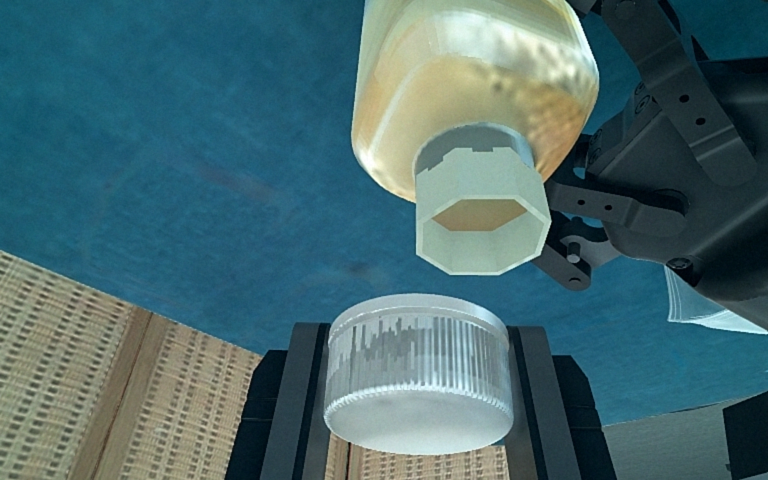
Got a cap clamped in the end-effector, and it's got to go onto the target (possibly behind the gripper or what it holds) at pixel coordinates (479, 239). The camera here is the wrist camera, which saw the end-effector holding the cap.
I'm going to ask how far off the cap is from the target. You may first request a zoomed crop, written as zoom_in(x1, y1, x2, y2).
zoom_in(160, 80, 560, 480)
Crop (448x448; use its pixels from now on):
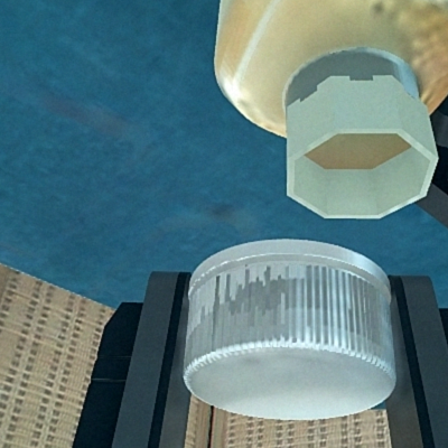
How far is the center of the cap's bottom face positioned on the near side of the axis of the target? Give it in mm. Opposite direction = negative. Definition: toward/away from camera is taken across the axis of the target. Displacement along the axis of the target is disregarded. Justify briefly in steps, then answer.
Leading end at [288, 292], target at [358, 178]
Gap along the axis ≈ 23.2 mm
Pushed straight on, it lands at [288, 192]
Its miss has a component of 10.5 px to the far side
Scale that way ≈ 2.95 px/mm
Offset = 10.5 / 2.95 = 3.6 mm
Answer: -3.6
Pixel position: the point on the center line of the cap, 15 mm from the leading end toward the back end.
[288, 372]
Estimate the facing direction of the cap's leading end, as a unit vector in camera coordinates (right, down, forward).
[0.04, -0.78, 0.63]
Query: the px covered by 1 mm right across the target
5.0
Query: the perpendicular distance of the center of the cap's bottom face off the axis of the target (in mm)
14.9 mm
